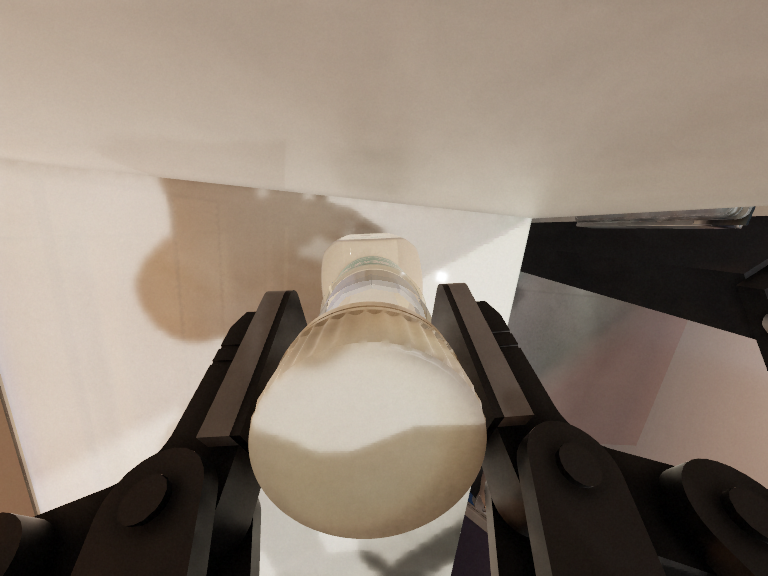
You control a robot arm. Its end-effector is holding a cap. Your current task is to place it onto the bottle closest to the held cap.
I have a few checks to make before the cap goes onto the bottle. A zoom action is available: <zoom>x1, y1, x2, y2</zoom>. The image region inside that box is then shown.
<zoom>240, 210, 490, 460</zoom>
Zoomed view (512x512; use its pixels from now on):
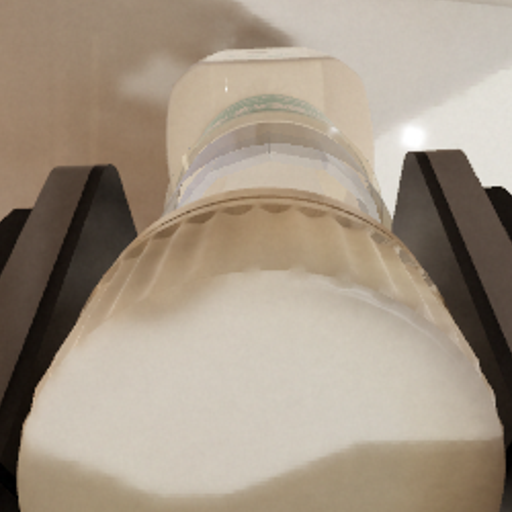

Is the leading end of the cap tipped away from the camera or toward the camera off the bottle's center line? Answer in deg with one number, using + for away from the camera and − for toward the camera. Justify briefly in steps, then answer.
If it were straight, the cap would be seen about 35° from end-on
It's seen about 34° from end-on
Its back end leans 35 - 34 = 1° toward the camera, so its leading end points away from the camera
Answer: 1

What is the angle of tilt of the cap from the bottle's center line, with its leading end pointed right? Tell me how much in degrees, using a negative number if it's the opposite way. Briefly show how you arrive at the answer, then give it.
Leading end at (268,355)
10 mm back along its center line: (268,417)
If it were straight, that would be at (269,418)
The difference has a component of 1.1 px left
At about 10.32 px/mm, that's 1.1 / 10.32 = 0.1 mm
Its back end leans asin(0.1 / 10) = 1° that way, so its leading end points right
Answer: 1

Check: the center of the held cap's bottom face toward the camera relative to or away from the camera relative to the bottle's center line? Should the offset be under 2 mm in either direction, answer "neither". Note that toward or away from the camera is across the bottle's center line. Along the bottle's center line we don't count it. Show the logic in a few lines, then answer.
Leading end at (268,355), bottle at (277,262)
Gap along the axis ≈ 21.8 mm
Pushed straight on, it lands at (267,271)
Its miss has a component of 9.0 px away from the camera
Scale that way ≈ 5.85 px/mm
Offset = 9.0 / 5.85 = 1.5 mm
Answer: neither

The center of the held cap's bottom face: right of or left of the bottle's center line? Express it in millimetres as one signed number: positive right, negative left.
-1.7

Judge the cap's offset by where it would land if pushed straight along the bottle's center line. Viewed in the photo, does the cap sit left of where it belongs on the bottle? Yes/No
Yes

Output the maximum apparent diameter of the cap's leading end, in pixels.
354

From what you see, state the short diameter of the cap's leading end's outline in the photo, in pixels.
312

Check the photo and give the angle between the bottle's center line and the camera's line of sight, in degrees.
25

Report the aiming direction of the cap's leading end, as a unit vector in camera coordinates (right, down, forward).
[-0.05, -0.22, 0.97]

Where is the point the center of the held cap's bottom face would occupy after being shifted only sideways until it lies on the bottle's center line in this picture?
(282,343)
